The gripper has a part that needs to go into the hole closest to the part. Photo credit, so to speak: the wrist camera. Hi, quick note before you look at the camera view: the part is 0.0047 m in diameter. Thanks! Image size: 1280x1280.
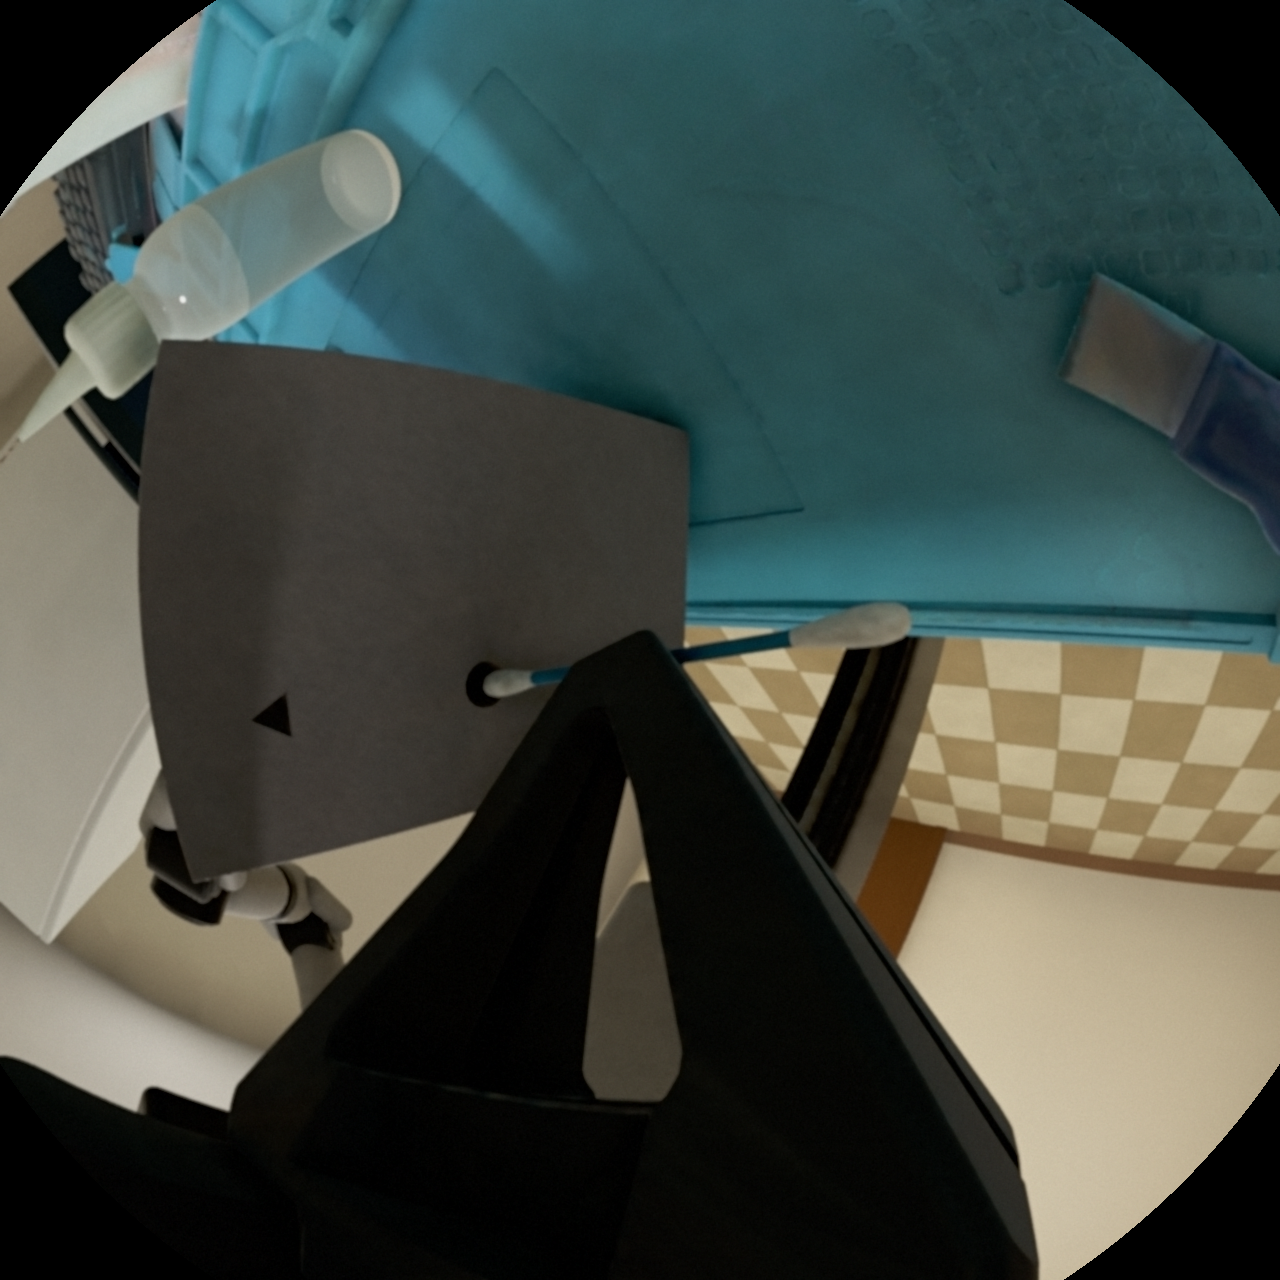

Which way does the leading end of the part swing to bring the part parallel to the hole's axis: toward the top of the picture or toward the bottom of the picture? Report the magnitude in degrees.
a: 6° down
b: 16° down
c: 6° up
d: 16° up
d
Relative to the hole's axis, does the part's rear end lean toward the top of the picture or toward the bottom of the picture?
Up
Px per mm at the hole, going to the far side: 4.4
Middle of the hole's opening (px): (486, 685)
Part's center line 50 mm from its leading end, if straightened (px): (693, 754)
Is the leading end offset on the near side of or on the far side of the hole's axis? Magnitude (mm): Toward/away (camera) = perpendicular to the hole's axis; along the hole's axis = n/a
Far side, 0.2 mm
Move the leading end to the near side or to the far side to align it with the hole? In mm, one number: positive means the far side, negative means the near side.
-0.2
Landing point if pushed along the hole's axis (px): (487, 685)
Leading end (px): (487, 685)
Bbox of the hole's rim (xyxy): [465, 661, 505, 707]
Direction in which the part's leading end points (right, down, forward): [-0.78, 0.15, 0.61]
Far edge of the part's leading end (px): (495, 688)
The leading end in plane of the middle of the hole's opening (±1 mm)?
Yes
